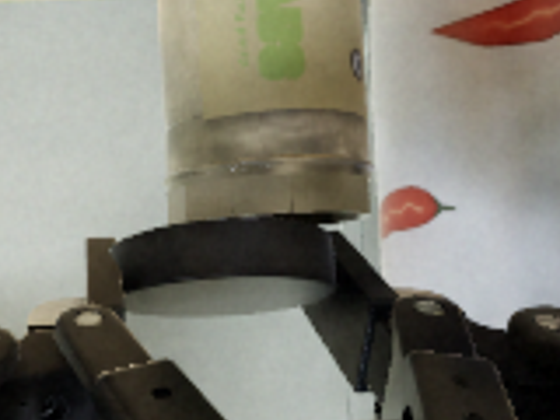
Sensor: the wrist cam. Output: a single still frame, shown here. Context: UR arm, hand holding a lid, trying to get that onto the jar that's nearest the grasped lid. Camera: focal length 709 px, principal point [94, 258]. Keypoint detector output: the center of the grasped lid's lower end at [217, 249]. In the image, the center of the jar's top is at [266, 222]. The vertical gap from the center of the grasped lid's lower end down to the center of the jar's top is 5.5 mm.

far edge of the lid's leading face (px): [222, 272]
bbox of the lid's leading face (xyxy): [107, 216, 331, 274]
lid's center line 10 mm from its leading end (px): [220, 292]
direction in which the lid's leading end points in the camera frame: [-0.03, -0.97, 0.24]
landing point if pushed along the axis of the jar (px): [215, 225]
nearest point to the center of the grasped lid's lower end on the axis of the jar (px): [268, 247]

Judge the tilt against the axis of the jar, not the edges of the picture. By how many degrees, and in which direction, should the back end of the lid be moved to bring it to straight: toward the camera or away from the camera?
11°, away from the camera

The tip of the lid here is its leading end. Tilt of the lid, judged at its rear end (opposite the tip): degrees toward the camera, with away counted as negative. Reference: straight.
11°

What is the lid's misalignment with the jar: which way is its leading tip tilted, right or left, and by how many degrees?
Left, 2 degrees
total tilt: 11°
